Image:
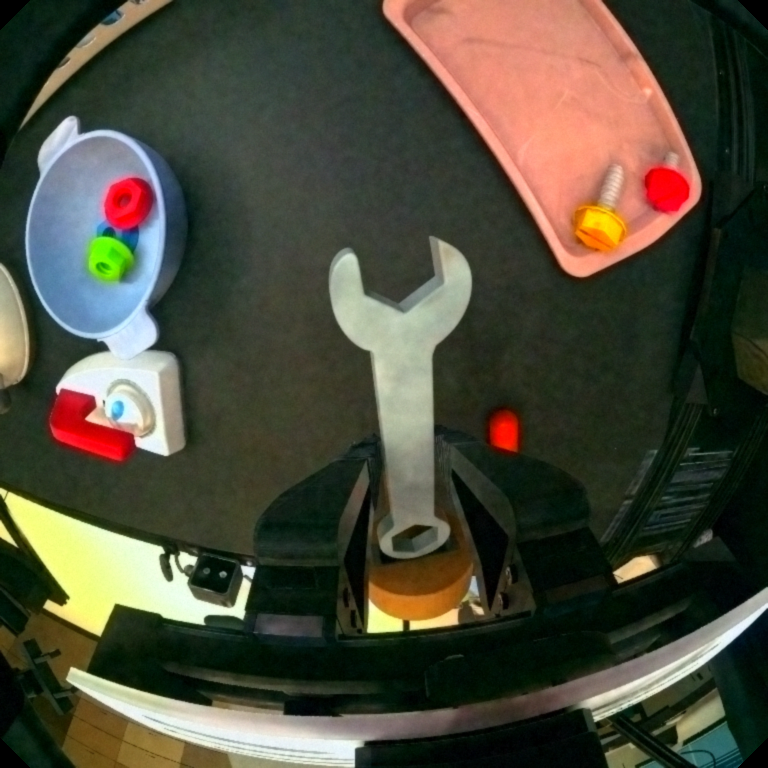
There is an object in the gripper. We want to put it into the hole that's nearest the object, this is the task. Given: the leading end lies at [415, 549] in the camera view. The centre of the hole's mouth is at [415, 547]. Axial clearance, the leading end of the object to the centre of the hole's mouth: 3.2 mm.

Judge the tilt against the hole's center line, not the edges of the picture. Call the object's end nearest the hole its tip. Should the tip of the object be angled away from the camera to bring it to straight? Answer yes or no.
no
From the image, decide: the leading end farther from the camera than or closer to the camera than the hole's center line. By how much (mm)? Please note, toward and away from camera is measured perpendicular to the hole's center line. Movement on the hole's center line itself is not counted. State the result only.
closer, 4 mm
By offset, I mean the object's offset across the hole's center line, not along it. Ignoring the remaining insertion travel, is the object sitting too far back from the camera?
No.
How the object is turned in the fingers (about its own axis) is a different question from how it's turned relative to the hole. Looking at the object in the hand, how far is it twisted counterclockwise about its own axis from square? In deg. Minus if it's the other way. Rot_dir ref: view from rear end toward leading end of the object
8
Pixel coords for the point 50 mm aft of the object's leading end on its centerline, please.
[410, 496]
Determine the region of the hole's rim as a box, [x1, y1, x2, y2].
[377, 530, 453, 564]
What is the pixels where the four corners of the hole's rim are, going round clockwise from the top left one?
[377, 545], [446, 530], [453, 548], [381, 564]
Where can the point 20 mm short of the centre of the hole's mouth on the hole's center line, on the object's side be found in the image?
[413, 525]
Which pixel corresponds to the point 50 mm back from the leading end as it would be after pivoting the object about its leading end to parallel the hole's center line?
[409, 485]
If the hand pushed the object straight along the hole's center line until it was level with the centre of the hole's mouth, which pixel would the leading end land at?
[415, 553]
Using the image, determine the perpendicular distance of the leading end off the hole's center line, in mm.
4 mm
